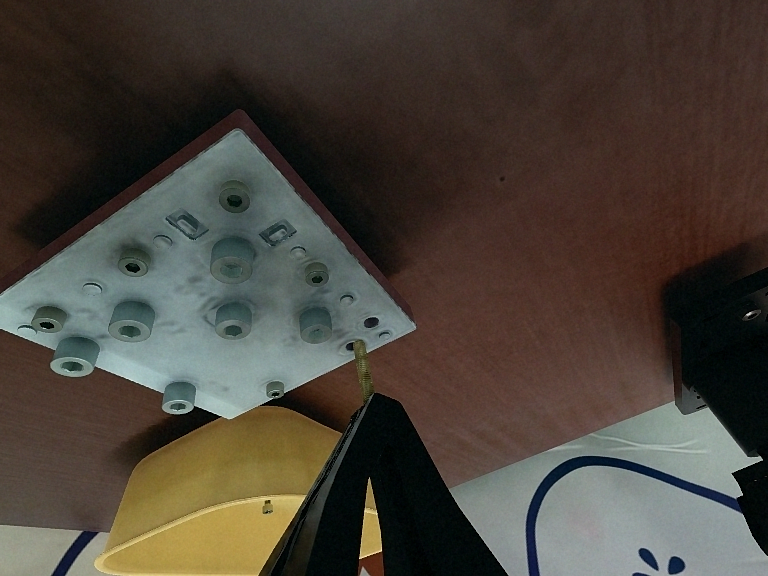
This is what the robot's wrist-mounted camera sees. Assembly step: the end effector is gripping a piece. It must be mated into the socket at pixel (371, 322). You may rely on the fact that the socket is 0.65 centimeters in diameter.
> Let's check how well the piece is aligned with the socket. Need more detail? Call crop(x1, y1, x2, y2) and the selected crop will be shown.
crop(290, 280, 430, 420)
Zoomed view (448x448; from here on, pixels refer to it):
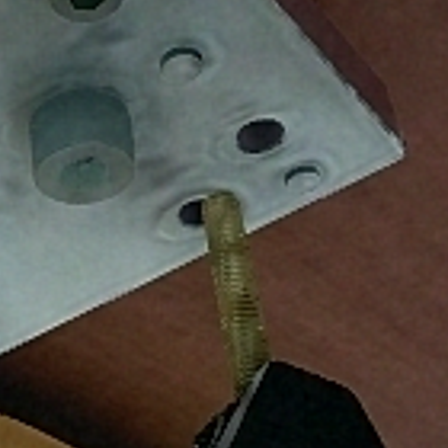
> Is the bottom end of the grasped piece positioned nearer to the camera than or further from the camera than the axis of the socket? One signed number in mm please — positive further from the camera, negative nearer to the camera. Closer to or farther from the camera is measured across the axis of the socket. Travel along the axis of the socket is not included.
-2.7
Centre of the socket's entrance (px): x=260, y=136
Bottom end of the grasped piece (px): x=218, y=197
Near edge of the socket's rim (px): x=258, y=121
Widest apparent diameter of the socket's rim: 49 px
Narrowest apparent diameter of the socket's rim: 30 px
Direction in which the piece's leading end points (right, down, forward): [-0.20, -0.72, 0.67]
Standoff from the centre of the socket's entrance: 10.1 mm
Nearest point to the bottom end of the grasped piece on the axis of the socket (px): x=274, y=197
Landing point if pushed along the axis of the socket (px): x=207, y=135
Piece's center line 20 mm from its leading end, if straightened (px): x=245, y=338
